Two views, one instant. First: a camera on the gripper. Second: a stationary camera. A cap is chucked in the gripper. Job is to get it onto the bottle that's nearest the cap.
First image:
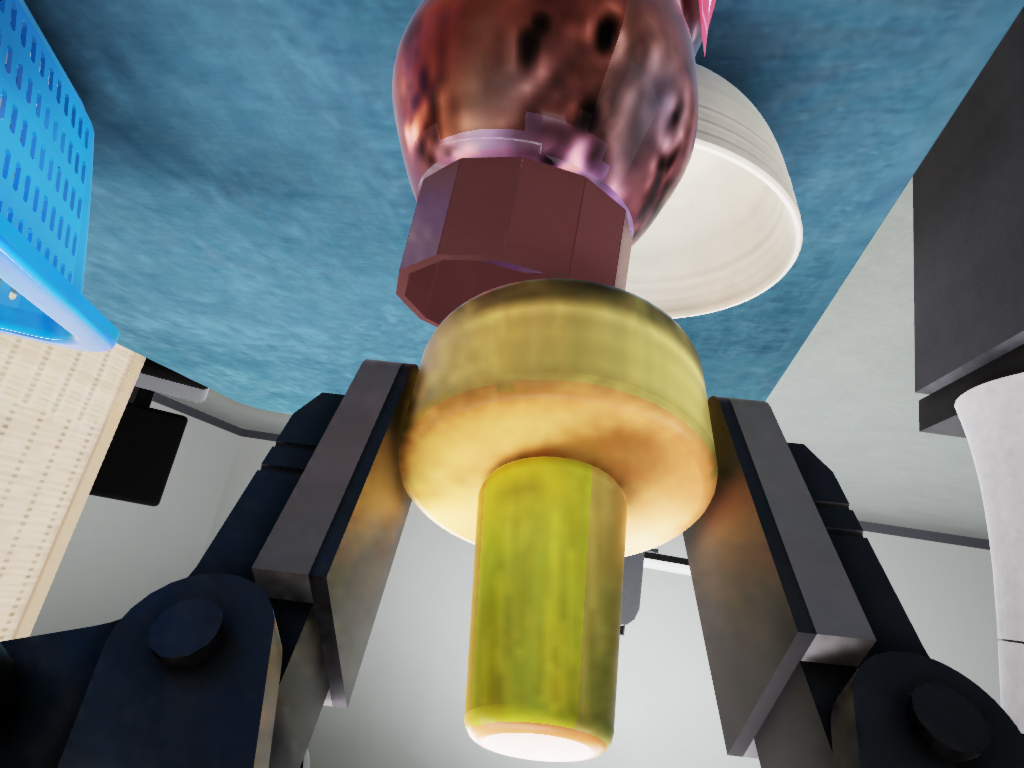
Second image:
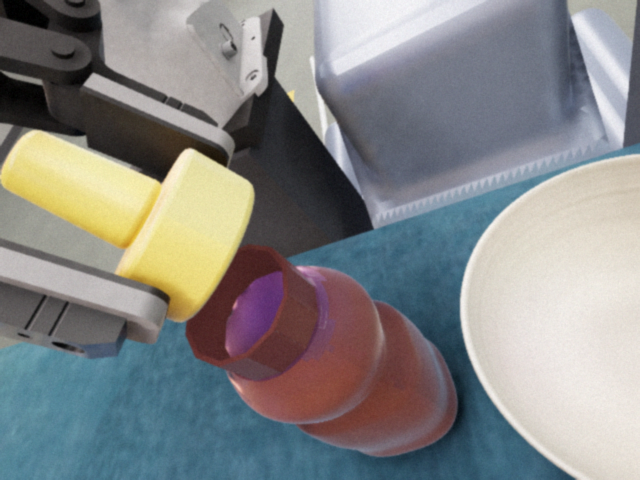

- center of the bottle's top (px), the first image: (506, 312)
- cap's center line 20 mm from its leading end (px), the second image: (143, 216)
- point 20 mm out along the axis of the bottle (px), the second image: (179, 268)
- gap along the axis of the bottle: 10.2 mm
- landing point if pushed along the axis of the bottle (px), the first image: (569, 320)
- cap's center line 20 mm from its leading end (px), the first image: (552, 498)
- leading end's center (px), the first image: (559, 382)
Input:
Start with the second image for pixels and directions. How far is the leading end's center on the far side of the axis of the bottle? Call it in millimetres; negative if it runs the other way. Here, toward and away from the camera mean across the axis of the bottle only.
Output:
5.3
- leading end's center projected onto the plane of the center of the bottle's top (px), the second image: (240, 268)
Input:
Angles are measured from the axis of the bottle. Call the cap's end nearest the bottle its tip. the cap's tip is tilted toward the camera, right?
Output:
yes
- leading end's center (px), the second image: (216, 251)
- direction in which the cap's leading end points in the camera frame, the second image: [0.80, 0.44, 0.41]
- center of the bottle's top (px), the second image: (234, 300)
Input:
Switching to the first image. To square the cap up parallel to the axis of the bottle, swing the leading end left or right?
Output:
right
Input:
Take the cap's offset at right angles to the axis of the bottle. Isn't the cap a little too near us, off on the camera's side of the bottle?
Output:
Yes
